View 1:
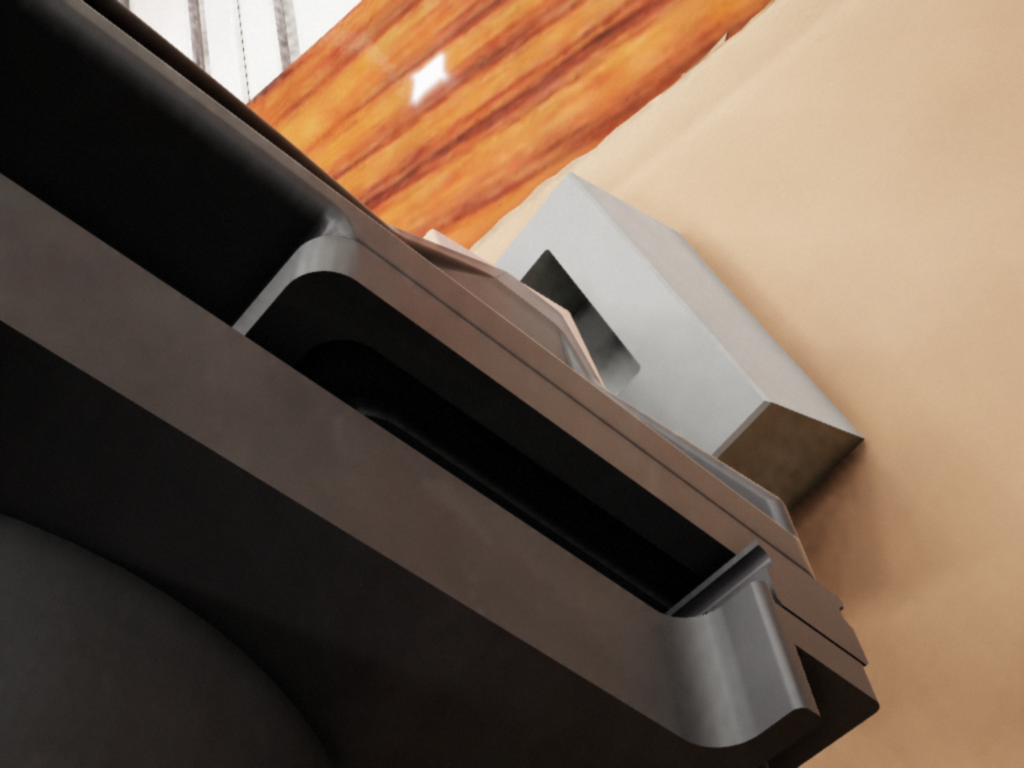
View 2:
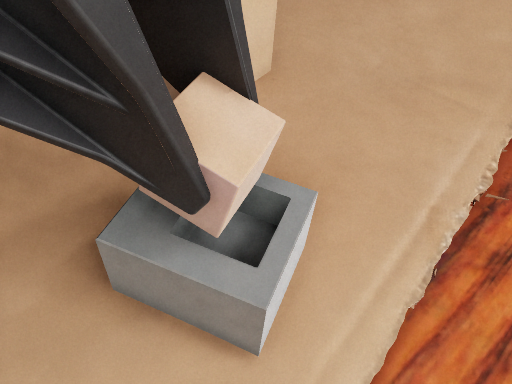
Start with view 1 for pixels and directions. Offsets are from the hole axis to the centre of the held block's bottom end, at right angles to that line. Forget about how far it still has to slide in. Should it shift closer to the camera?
No
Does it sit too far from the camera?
No.
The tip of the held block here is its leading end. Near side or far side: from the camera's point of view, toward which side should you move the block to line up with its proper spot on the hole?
Far side
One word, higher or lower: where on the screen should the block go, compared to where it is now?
higher
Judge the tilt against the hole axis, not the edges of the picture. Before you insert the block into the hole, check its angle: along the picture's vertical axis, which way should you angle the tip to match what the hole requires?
Up
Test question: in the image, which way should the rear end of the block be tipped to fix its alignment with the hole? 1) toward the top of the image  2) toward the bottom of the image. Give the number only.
2
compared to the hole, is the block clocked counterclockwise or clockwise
clockwise
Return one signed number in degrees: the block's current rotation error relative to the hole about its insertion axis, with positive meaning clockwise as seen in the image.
4.0
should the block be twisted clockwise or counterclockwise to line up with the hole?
counterclockwise
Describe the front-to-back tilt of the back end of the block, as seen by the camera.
Leaning away from the camera
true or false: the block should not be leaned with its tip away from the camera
false
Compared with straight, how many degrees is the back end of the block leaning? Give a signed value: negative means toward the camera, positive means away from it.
+10.5°
